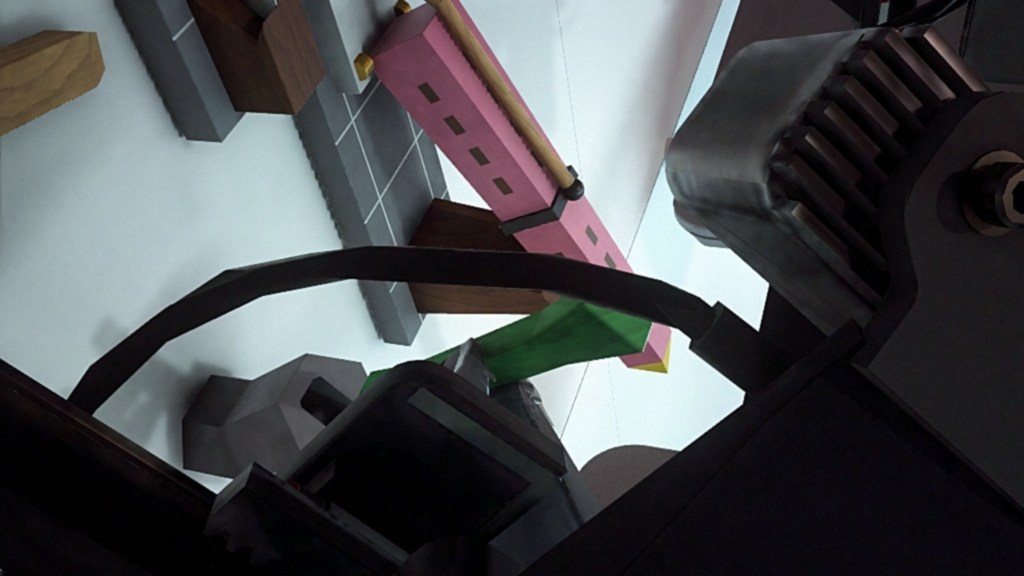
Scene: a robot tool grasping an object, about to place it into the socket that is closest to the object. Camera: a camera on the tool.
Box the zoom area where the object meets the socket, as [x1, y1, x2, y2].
[310, 256, 630, 576]
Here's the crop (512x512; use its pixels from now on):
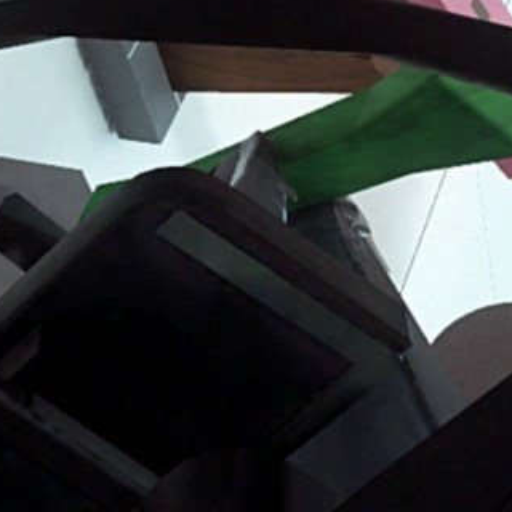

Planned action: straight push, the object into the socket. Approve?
Not yet. Swing the object's rear end 5° away from the camera, pivoting on its leading end. Roll it 3° clockwise, as seen from its rear end. Shift the object 0.28 cm up in the image and 0.51 cm toward the camera. Then guide it straight in.

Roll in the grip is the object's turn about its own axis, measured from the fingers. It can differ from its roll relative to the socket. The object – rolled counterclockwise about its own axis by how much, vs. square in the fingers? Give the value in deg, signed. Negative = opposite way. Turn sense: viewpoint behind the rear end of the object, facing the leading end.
+1
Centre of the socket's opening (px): (38,246)
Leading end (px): (126,231)
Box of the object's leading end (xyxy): [73, 181, 176, 280]
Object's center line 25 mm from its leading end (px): (212,198)
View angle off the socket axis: 33°
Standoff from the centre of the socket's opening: 1.59 cm
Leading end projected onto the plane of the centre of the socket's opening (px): (70,252)
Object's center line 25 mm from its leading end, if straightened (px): (224,193)
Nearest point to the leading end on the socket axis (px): (93,224)
